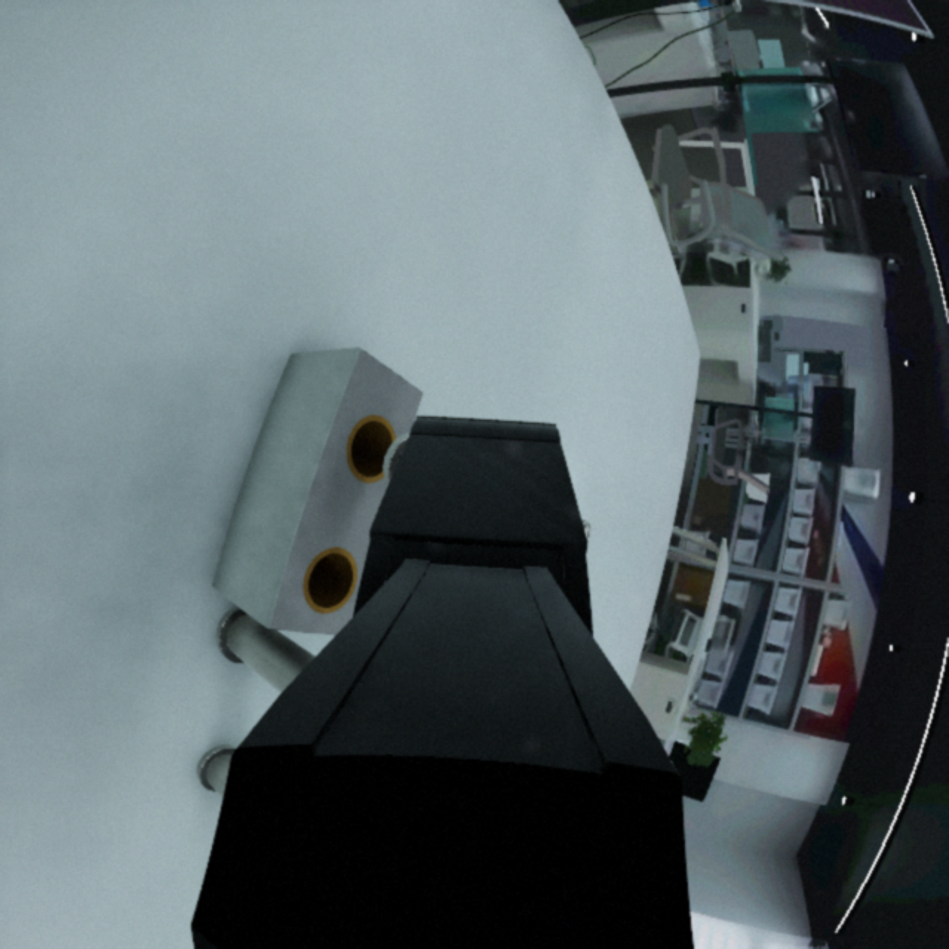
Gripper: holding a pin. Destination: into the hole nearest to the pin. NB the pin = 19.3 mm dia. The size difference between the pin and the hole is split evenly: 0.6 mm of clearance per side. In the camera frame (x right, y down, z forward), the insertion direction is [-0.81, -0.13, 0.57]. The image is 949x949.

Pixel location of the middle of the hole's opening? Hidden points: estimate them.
(372, 449)

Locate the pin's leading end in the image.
(406, 460)

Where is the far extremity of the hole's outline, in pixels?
(392, 452)

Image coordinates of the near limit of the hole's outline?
(351, 445)

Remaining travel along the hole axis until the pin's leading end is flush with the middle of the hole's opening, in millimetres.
24.3 mm

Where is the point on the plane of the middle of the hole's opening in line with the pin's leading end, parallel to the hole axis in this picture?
(357, 452)

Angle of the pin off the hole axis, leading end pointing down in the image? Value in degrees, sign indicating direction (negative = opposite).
-13

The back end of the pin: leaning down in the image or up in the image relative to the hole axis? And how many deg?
down, 13°

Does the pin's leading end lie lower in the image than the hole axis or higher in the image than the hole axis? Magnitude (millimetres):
lower, 2.0 mm

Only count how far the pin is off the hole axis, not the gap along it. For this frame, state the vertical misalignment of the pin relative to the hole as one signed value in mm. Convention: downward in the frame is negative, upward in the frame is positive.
-2.0 mm

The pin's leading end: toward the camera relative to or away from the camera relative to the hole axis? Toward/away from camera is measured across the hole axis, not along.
toward
